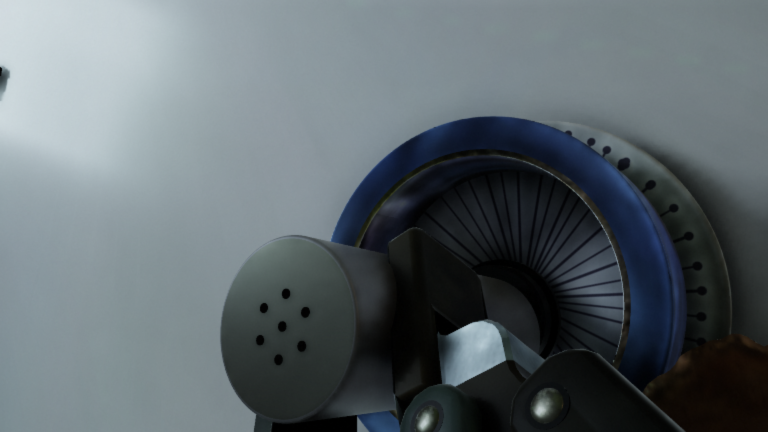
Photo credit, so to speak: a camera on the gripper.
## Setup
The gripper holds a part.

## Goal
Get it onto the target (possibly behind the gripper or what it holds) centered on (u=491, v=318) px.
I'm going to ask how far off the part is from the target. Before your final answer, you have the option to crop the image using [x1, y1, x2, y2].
[240, 42, 630, 432]
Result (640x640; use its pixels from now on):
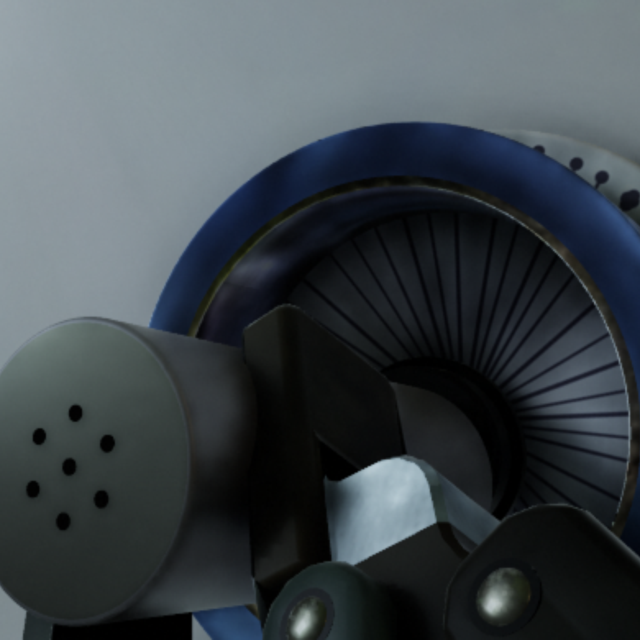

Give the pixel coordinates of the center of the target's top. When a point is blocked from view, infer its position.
[412, 454]

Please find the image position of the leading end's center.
[399, 482]

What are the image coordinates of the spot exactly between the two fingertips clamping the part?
[219, 416]

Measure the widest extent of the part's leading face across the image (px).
196 px

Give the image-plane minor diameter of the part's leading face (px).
175 px

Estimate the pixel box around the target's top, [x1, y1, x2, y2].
[331, 365, 499, 545]

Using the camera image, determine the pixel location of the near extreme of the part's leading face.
[491, 475]

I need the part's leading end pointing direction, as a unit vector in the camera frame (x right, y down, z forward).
[0.56, 0.17, 0.81]

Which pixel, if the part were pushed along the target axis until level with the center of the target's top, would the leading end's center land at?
[408, 481]

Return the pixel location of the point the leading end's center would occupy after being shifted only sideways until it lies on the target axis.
[403, 454]

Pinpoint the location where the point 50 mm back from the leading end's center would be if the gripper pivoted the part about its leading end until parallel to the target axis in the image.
[242, 499]

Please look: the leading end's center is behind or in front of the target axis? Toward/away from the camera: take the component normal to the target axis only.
Behind

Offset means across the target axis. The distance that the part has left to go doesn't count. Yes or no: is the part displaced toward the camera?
No

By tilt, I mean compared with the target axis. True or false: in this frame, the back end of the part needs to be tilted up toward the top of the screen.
False

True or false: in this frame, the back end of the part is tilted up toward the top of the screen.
True

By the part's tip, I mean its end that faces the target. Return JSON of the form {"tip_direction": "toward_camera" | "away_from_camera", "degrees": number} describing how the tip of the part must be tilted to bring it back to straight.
{"tip_direction": "away_from_camera", "degrees": 2.5}

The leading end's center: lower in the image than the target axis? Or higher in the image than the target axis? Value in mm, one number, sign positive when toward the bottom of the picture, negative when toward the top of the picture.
4.4

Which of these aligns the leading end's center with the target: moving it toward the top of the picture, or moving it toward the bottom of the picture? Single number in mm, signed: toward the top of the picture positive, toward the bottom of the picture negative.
4.4
